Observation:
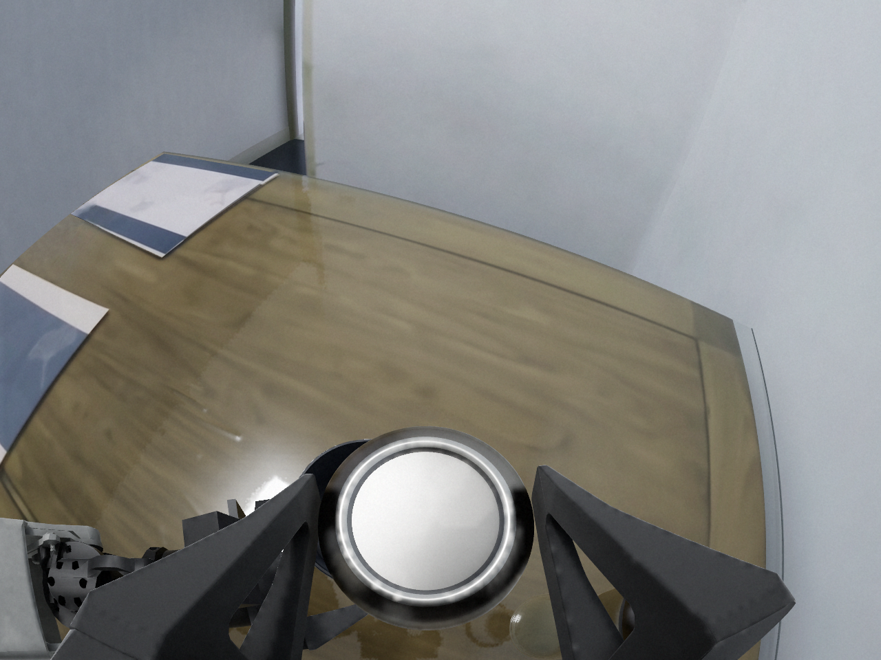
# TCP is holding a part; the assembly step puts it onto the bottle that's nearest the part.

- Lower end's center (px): (426, 526)
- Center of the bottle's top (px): (368, 509)
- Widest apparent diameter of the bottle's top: 159 px
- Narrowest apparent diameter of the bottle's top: 147 px
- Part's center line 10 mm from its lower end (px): (425, 519)
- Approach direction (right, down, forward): [-0.11, 0.66, 0.74]
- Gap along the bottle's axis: 24.8 mm
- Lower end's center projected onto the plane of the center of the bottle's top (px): (420, 541)

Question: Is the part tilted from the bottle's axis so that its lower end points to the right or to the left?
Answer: Right

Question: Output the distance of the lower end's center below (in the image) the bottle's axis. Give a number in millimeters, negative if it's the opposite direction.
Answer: 11.3

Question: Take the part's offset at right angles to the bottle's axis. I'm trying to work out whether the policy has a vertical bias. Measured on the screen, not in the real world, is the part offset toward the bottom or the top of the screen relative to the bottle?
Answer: Bottom
